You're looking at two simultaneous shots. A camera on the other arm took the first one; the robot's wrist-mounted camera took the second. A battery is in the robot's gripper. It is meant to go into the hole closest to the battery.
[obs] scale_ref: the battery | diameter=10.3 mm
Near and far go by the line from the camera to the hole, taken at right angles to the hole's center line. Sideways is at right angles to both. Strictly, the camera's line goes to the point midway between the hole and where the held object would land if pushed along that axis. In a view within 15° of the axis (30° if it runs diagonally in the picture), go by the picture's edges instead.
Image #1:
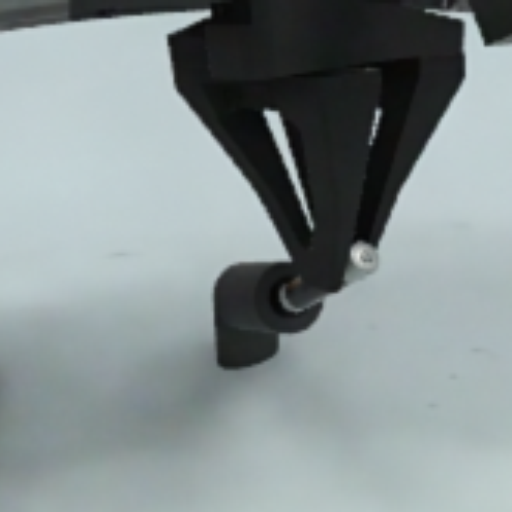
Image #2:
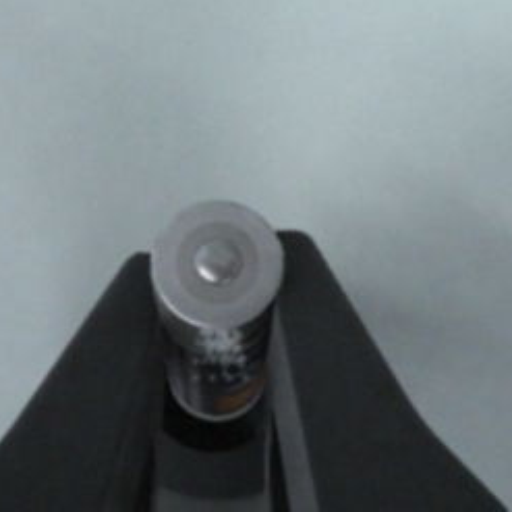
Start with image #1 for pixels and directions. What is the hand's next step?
Tilt the battery's tail end 19° toward the bottom of the picture and 5° toward the viewer, pivoting on its leading end. Then guide it straight in.

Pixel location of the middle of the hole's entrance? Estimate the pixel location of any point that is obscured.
(289, 297)

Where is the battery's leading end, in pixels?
(292, 298)

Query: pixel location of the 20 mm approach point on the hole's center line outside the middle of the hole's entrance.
(316, 298)

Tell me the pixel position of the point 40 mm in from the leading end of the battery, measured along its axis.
(359, 260)

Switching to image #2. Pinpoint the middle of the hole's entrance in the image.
(209, 384)

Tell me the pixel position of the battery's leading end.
(217, 372)

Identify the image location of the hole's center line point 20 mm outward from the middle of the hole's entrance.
(250, 292)

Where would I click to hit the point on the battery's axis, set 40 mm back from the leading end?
(217, 273)

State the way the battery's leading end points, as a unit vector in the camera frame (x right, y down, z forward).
[-0.02, 0.45, 0.89]

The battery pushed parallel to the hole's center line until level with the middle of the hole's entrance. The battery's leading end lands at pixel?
(212, 383)

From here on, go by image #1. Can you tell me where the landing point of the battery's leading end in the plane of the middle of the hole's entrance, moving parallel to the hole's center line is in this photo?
(289, 298)

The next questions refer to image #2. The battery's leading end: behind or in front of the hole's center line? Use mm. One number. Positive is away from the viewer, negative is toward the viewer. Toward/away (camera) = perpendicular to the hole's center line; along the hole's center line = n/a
0.2
